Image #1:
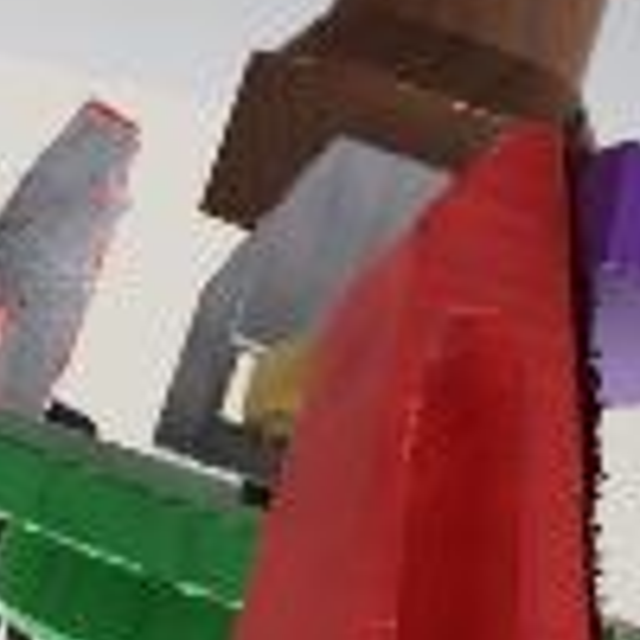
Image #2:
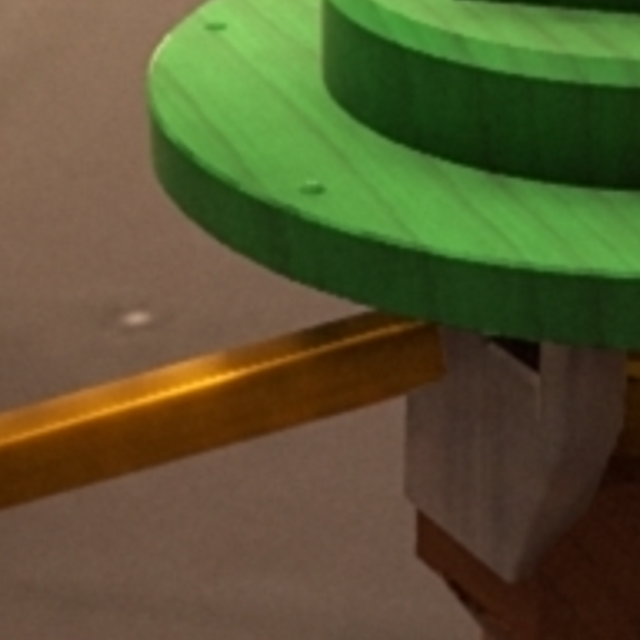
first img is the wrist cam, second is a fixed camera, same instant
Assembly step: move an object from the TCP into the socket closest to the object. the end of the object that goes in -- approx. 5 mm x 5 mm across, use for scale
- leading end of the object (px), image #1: [265, 396]
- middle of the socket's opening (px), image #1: [260, 395]
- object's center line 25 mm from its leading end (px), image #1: [388, 361]
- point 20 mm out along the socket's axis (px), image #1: [259, 396]
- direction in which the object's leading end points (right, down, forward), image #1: [-0.32, 0.34, 0.88]
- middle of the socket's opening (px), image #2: [511, 321]
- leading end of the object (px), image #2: [439, 338]
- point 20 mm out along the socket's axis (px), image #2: [247, 389]
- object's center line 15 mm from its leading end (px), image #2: [222, 399]
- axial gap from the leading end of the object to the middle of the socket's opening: 5 mm
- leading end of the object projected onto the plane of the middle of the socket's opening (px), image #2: [508, 320]
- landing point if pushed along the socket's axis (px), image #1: [265, 395]
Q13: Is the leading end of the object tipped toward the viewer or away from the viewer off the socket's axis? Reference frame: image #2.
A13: toward
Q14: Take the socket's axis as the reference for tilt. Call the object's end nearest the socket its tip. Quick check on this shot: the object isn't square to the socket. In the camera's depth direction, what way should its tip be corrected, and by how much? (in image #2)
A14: Away from the camera, 18°
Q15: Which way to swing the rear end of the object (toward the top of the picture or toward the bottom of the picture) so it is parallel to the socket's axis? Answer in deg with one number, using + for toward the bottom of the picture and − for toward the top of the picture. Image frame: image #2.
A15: -1
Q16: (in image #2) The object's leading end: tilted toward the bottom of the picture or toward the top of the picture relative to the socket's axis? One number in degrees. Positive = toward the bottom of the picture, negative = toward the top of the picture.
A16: -1
